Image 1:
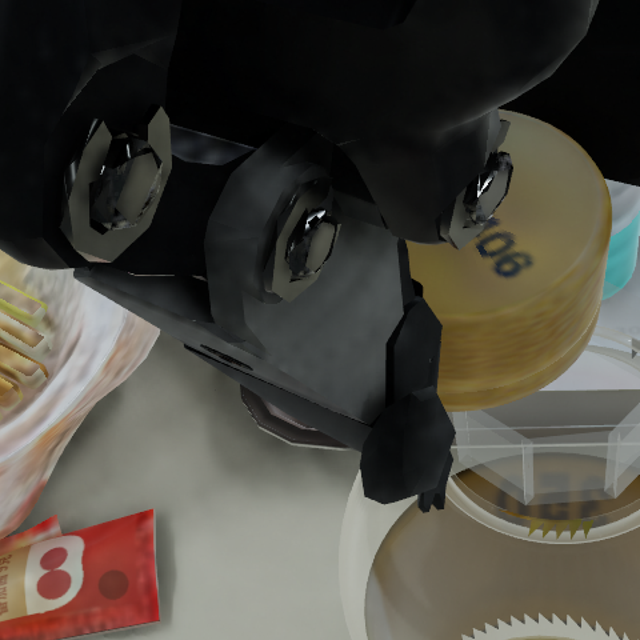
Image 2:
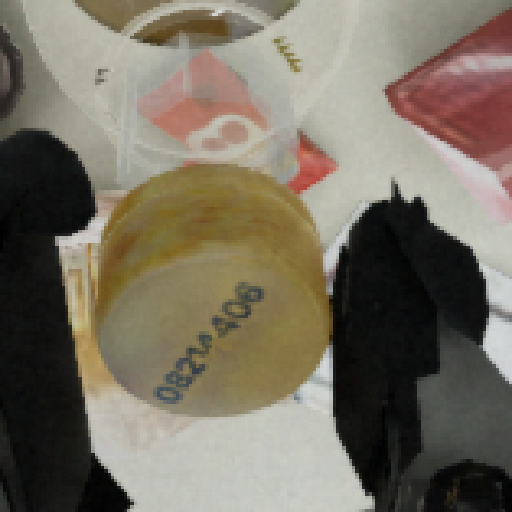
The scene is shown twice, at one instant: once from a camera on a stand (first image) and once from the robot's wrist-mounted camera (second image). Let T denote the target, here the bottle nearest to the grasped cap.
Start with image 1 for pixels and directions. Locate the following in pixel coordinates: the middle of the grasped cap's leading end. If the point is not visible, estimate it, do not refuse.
(454, 301)
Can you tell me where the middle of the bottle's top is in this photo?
(556, 358)
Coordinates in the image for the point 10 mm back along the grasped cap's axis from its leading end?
(454, 249)
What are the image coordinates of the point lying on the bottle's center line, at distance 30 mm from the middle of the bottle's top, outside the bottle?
(562, 178)
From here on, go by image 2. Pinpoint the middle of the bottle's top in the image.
(207, 163)
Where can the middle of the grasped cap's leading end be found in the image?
(209, 253)
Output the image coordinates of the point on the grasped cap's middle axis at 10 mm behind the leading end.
(212, 304)
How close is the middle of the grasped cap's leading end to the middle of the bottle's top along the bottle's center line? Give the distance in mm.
4.0 mm
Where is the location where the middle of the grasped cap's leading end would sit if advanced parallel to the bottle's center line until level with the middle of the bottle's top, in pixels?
(208, 232)
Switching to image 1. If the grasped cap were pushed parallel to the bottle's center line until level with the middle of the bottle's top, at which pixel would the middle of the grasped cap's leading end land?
(456, 321)
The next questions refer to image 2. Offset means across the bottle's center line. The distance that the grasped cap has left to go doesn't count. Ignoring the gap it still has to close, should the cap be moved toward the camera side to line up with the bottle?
Yes
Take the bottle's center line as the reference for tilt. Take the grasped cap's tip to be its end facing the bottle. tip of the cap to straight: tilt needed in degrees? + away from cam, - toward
-3°
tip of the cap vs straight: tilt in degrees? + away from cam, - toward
+3°
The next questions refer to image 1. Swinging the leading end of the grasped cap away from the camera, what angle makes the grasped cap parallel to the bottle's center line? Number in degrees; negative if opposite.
-2
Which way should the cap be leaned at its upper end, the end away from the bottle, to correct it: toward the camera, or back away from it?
Back away from it
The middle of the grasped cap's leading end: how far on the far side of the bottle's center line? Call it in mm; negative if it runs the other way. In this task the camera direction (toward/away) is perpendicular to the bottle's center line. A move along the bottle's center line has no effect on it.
5.7
